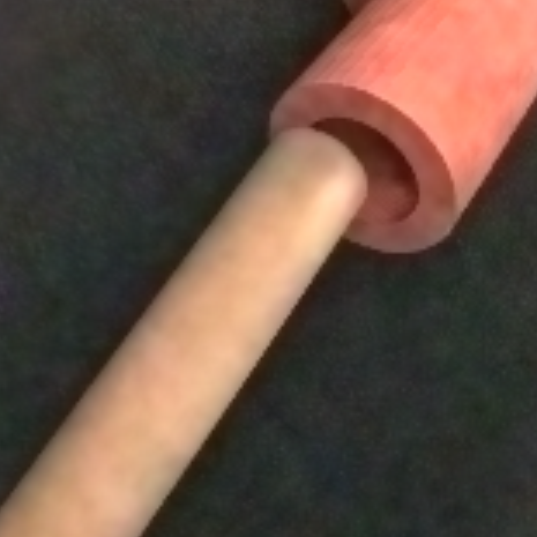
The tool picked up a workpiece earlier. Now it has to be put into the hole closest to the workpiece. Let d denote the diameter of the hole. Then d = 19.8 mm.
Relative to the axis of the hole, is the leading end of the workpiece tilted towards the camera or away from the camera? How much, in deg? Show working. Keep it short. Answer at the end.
Leading end at [325, 160]
50 mm back along its center line: [134, 439]
If it were straight, that would be at [118, 412]
The difference has a component of 14.3 px away from the camera
At about 2.84 px/mm, that's 14.3 / 2.84 = 5.0 mm
Its back end leans asin(5.0 / 50) = 6° that way, so its leading end points towards the camera
Answer: Towards, 6°

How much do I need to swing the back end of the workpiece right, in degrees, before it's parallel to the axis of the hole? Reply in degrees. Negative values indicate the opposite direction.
-4
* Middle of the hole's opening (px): [359, 172]
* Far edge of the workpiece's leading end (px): [308, 181]
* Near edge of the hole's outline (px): [388, 137]
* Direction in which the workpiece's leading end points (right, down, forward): [0.54, -0.77, 0.34]
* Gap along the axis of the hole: 3.6 mm
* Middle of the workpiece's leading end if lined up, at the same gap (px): [347, 187]
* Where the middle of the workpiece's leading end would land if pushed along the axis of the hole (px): [336, 145]
